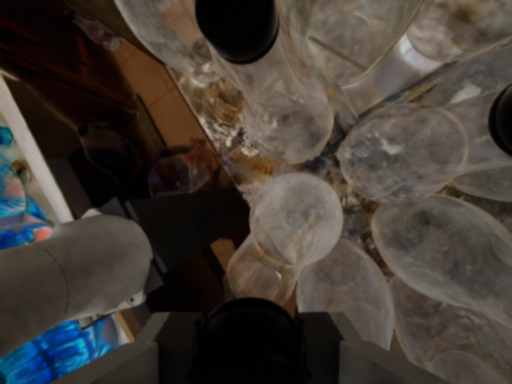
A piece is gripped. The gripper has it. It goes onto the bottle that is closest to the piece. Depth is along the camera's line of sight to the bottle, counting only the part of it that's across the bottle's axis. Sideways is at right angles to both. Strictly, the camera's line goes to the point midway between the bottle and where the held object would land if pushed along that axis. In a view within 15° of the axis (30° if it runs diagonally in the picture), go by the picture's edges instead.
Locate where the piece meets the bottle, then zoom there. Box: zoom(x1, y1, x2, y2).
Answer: zoom(130, 154, 360, 384)
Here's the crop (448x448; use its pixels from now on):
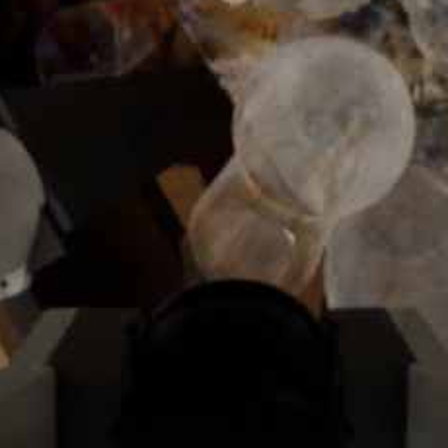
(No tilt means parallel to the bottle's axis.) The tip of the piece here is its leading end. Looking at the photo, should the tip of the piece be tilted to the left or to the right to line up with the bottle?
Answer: To the right.
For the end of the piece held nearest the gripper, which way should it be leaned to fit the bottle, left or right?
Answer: left
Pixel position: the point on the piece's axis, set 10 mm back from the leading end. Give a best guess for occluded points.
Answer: (232,411)
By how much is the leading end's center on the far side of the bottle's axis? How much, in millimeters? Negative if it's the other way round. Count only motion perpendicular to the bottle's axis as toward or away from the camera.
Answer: 5.3
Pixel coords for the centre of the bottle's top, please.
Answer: (238,263)
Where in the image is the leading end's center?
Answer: (232,353)
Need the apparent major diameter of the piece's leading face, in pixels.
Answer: 185
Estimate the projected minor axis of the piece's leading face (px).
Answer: 143
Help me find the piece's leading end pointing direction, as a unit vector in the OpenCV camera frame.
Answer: [-0.02, -0.32, 0.95]
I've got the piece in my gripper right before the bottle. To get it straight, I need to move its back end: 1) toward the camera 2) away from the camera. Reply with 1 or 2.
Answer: 1
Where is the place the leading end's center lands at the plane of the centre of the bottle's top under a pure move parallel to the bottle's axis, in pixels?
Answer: (255,302)
